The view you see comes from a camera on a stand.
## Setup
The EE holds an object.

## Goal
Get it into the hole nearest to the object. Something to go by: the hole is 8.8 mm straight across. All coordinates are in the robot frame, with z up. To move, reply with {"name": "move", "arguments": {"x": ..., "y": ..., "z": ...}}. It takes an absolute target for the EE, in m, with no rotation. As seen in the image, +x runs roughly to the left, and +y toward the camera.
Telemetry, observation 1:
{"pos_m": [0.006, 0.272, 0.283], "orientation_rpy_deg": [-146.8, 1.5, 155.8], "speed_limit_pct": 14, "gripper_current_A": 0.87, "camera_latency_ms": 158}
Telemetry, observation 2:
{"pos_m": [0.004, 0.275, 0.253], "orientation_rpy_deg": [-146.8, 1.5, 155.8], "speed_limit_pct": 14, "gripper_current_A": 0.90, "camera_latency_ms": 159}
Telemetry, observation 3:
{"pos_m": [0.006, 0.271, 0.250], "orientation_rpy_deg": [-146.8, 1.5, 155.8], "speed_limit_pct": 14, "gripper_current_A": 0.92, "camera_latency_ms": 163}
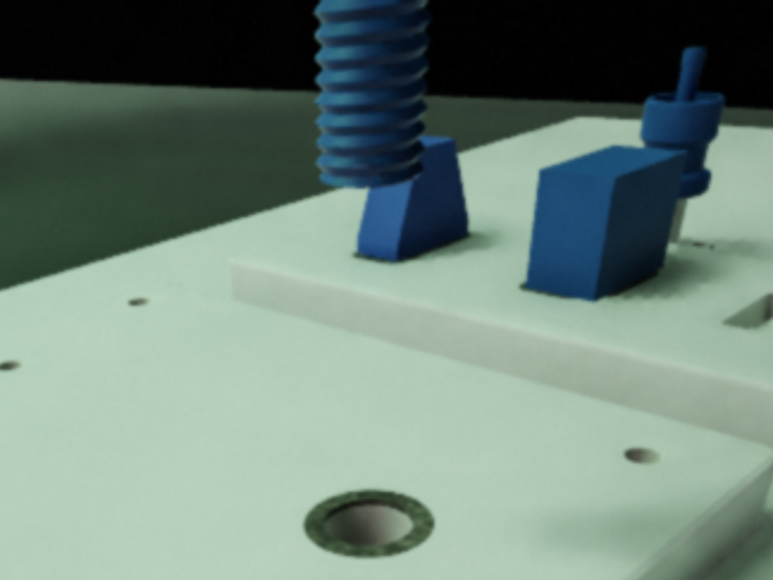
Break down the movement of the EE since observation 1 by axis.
[0.000, -0.001, -0.033]

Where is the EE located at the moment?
[0.006, 0.271, 0.250]

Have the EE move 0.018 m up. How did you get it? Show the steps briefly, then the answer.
Now at [0.006, 0.271, 0.250]
Move by [0.000, 0.000, 0.018]
x: 0.006 + 0.000 = 0.006
y: 0.271 + 0.000 = 0.271
z: 0.250 + 0.018 = 0.268
So: {"name": "move", "arguments": {"x": 0.006, "y": 0.271, "z": 0.268}}
